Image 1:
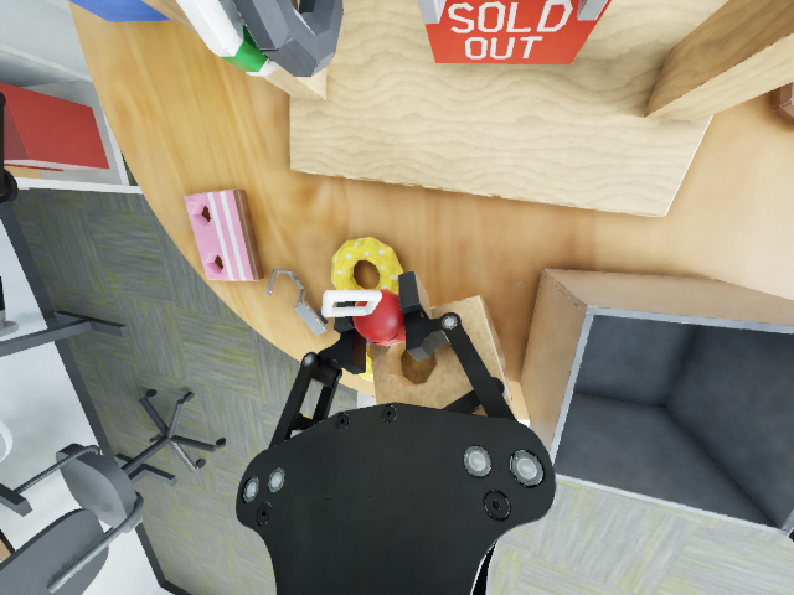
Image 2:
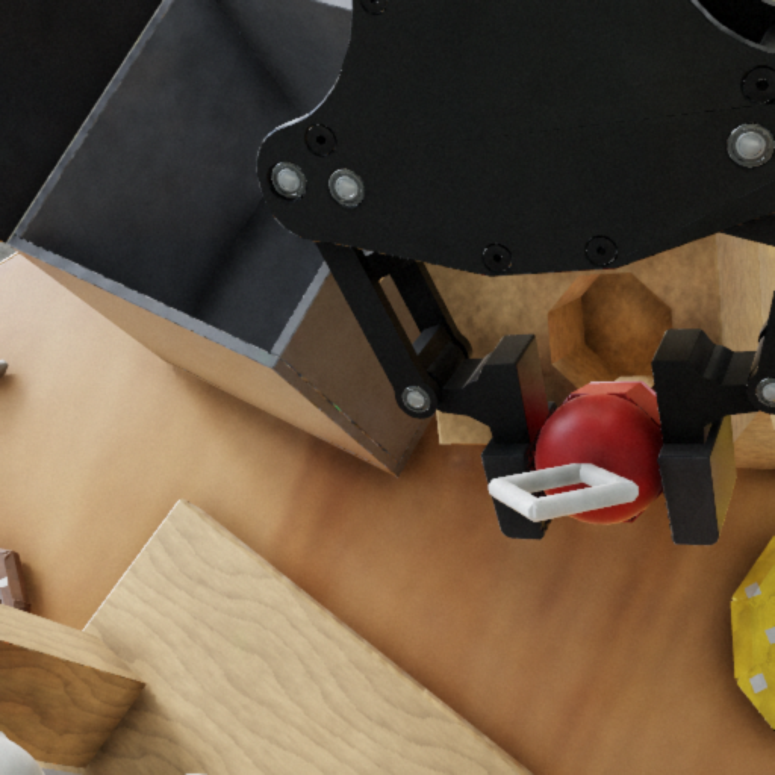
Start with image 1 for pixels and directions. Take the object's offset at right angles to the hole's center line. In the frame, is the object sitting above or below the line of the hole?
Above

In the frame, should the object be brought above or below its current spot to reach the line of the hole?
Below

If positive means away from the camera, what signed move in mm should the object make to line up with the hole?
-12.8 mm

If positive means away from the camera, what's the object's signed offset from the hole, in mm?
+12.8 mm

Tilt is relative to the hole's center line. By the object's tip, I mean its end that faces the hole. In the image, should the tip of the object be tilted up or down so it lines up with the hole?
down

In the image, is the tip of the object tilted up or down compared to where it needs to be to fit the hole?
up
